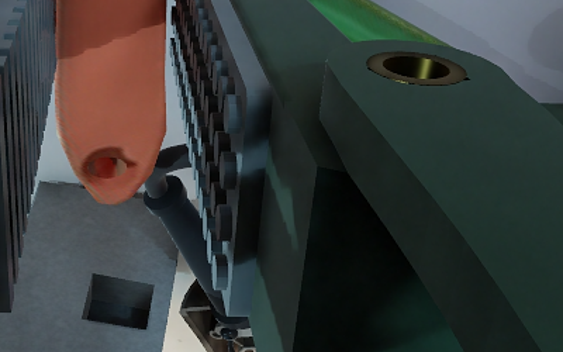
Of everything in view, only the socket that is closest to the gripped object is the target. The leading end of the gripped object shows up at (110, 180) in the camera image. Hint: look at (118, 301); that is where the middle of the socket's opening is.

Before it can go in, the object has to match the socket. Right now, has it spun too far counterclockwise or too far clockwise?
counterclockwise
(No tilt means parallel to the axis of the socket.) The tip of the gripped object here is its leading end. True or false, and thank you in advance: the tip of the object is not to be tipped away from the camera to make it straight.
True
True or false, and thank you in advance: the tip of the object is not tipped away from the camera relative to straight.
False
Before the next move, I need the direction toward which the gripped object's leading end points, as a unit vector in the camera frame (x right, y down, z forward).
[-0.07, 0.56, 0.83]
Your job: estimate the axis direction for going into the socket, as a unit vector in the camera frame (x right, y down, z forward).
[-0.06, 0.63, 0.77]
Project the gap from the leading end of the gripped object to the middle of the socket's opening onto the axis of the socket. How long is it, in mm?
55.2 mm
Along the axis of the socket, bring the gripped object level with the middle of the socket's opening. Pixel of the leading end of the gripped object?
(104, 300)
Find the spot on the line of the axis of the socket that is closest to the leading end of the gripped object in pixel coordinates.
(128, 181)
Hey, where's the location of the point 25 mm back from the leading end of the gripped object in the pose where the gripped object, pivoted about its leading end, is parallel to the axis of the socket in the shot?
(114, 102)
